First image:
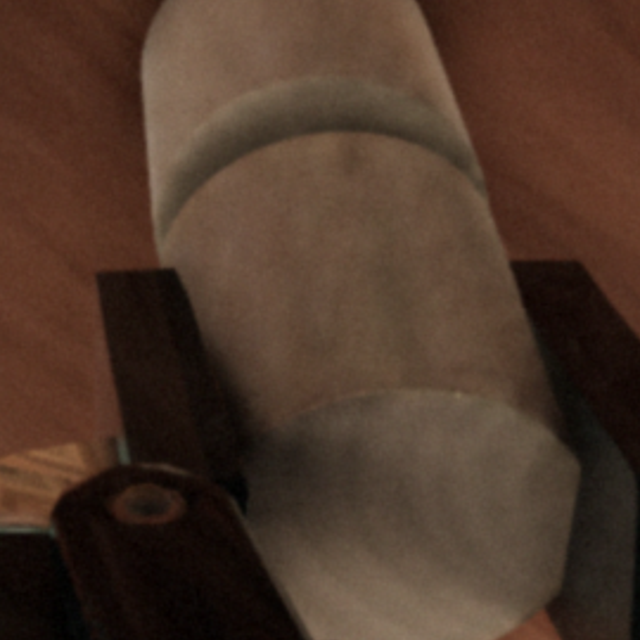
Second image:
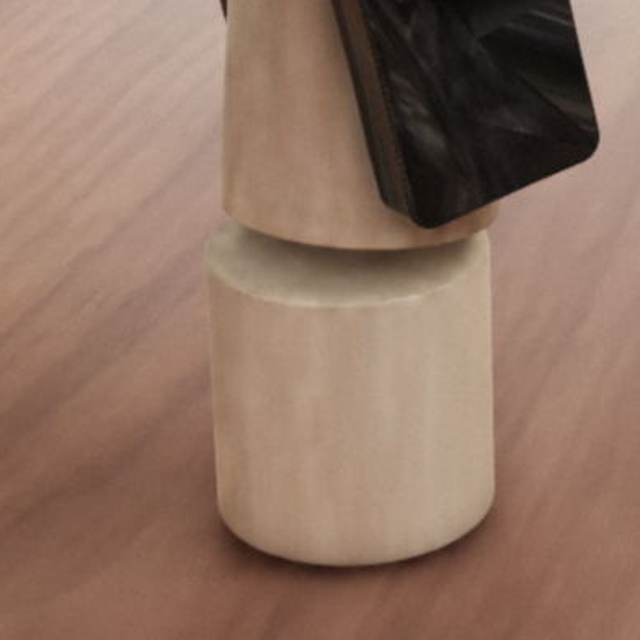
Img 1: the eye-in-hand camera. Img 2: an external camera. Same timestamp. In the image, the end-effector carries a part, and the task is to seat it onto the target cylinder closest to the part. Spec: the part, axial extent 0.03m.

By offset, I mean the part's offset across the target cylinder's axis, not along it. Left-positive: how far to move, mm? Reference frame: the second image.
1.4 mm
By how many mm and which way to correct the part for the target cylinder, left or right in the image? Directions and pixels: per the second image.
1.4 mm left
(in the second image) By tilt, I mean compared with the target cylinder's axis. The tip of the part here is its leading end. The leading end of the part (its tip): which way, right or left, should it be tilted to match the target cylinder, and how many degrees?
Right, 4°
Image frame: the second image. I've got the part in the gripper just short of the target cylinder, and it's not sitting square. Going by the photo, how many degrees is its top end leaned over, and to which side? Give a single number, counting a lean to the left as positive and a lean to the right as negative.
-4°
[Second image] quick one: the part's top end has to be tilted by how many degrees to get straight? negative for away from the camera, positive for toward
+5°
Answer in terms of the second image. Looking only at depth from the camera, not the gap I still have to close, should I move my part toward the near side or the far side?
Toward the near side.
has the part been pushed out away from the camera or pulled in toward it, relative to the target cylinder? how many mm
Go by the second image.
pushed out away from the camera, 0.8 mm
